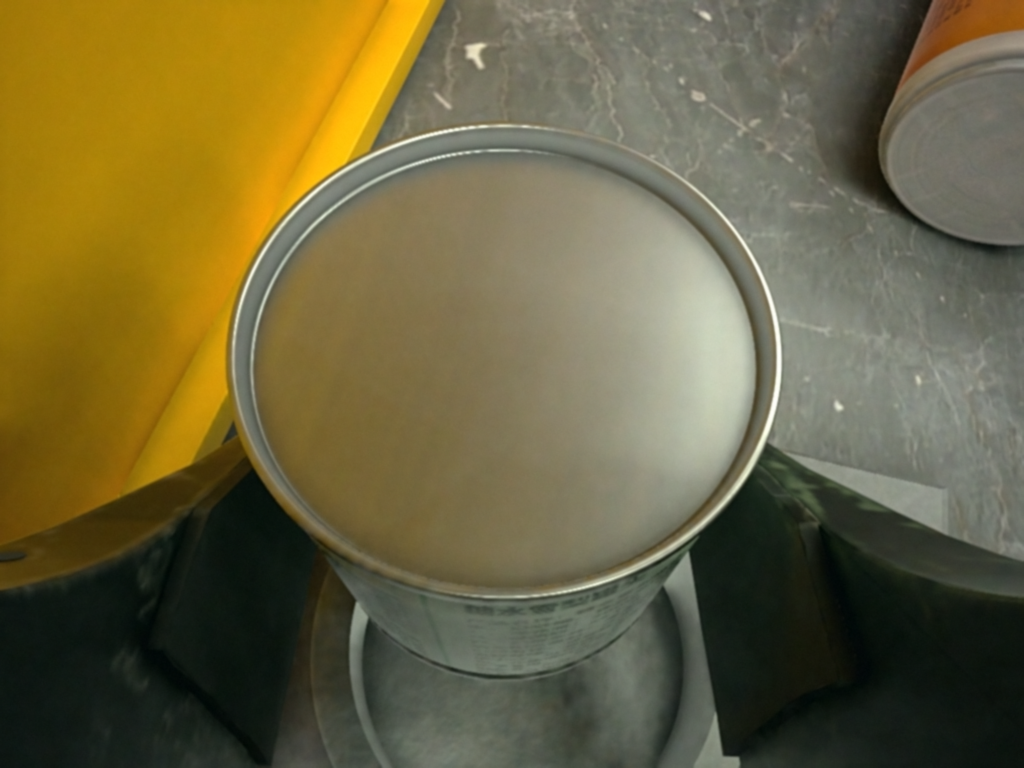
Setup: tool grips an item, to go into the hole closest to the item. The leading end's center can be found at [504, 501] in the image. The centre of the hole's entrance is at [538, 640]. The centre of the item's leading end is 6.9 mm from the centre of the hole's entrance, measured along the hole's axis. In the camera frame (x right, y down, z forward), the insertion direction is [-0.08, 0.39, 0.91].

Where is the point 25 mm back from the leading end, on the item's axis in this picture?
[504, 450]
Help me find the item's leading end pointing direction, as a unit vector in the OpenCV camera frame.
[-0.01, 0.47, 0.88]
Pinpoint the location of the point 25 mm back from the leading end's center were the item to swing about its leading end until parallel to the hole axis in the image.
[516, 461]
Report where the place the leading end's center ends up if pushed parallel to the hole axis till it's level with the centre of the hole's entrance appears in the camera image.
[502, 509]
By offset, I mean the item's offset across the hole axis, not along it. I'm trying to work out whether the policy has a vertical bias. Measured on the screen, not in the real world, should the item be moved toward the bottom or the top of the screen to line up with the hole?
Bottom
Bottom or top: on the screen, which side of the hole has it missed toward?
top
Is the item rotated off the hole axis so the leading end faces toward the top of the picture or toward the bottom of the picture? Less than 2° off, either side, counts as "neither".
down
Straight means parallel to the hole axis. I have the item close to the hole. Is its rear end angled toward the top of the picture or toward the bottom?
Top
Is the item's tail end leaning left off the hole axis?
yes
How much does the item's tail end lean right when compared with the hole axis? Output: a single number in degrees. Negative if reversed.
-4
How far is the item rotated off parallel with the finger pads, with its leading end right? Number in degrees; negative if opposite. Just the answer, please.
0
